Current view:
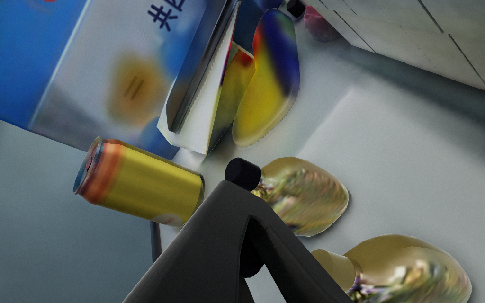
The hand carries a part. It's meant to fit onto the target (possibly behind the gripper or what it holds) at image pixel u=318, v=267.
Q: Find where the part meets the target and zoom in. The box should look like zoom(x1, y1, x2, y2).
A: zoom(180, 93, 390, 303)
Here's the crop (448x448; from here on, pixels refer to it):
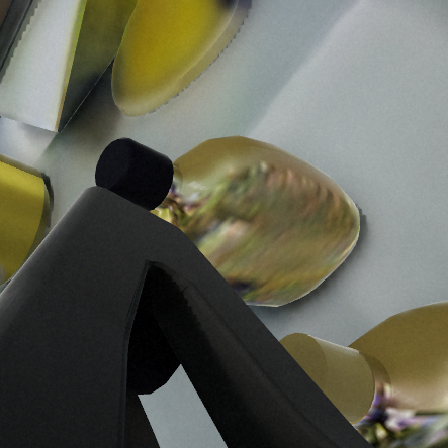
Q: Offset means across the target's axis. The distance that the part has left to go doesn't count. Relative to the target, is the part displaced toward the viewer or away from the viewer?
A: Toward the viewer
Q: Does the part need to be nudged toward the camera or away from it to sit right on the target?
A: Away from it
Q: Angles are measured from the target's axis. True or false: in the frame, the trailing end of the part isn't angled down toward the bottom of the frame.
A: True
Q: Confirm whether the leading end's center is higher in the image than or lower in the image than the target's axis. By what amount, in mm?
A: 0 mm
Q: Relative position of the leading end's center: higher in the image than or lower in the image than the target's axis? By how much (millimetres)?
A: 0 mm
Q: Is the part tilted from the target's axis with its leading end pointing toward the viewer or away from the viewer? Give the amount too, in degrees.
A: 8° toward
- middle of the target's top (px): [295, 371]
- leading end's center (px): [160, 333]
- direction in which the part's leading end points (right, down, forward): [0.81, 0.46, 0.37]
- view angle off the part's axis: 59°
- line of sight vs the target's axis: 40°
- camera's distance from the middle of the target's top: 11.2 cm
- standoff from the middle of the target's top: 30 mm
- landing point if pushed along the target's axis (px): [316, 378]
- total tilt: 10°
